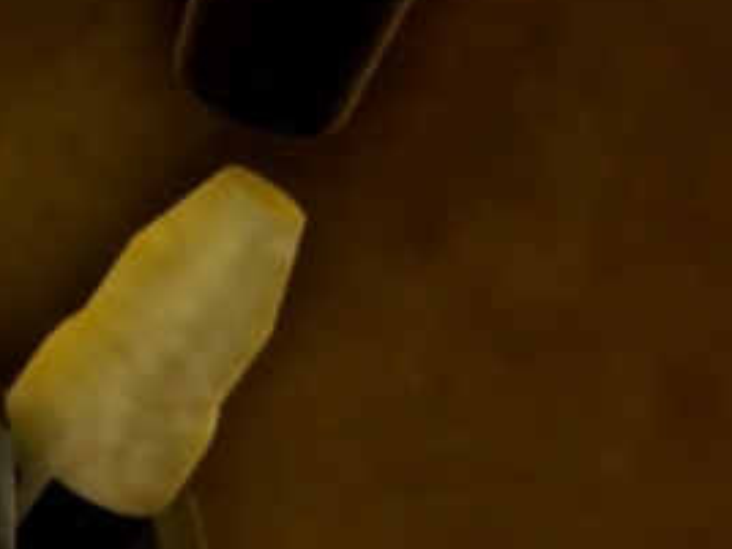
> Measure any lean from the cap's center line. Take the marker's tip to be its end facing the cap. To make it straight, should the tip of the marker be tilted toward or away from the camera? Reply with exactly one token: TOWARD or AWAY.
TOWARD

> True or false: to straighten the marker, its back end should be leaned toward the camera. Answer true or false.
false

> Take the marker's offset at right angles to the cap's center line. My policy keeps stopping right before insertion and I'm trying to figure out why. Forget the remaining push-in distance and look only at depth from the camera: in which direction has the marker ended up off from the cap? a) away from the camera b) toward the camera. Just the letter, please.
b

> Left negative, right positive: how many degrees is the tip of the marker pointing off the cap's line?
12.4°

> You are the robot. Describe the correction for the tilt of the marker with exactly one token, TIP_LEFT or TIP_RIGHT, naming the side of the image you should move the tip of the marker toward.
TIP_LEFT

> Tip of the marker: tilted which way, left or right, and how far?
12.4° to the right

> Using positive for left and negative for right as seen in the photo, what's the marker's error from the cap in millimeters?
-3.8 mm

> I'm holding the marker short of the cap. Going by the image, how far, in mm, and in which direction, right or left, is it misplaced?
3.8 mm, right
